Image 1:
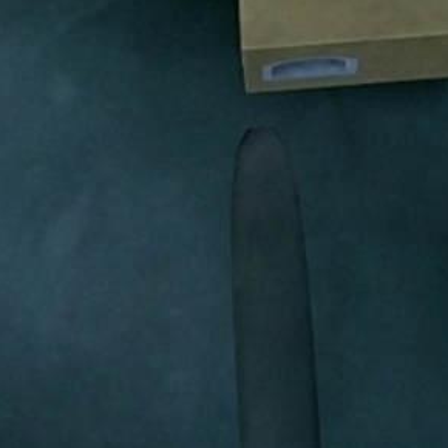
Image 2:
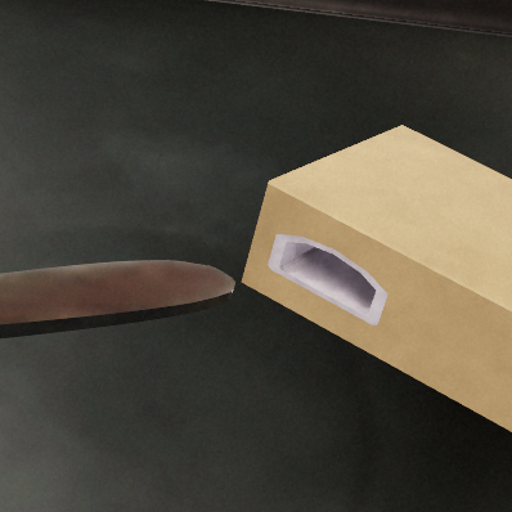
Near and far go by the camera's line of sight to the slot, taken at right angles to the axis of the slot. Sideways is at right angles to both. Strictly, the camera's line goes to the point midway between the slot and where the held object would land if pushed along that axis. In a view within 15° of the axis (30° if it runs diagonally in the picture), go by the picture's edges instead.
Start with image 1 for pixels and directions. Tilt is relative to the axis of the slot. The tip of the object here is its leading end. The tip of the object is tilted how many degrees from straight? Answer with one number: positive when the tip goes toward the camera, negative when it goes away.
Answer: -18°
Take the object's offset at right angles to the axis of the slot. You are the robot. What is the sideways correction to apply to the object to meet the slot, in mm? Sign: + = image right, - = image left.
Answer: +10.3 mm
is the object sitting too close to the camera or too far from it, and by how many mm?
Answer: too far from the camera, 1.7 mm
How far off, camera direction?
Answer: 1.7 mm too far from the camera.
